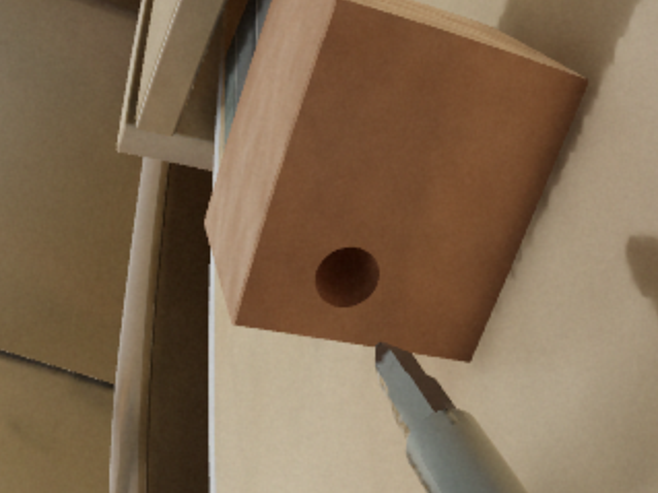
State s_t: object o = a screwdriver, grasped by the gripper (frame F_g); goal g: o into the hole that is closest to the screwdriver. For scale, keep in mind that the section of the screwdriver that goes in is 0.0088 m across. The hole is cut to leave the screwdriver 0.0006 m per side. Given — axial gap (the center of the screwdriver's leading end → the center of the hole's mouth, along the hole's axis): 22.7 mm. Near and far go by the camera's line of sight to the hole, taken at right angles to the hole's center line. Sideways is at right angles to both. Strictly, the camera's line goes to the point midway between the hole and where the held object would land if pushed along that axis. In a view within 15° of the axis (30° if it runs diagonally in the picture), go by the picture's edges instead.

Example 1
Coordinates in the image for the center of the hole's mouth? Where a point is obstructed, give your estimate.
(347, 277)
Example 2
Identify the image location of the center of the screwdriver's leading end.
(380, 346)
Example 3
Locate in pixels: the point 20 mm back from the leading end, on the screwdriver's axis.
(436, 431)
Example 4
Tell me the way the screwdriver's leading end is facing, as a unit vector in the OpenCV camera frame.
[-0.41, -0.53, 0.74]
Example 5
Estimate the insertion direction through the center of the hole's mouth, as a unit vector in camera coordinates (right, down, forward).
[-0.37, -0.55, 0.75]
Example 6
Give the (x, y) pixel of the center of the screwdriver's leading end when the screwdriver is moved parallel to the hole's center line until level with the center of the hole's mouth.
(339, 271)
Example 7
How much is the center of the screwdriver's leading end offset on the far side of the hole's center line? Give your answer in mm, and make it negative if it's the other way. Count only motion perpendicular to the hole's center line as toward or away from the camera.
-2
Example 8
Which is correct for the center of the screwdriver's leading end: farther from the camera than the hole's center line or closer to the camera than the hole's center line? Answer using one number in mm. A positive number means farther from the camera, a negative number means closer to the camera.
-2
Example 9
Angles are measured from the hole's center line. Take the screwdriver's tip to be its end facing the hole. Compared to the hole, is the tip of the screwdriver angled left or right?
Left.
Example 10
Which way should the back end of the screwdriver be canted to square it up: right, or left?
It should be canted left.
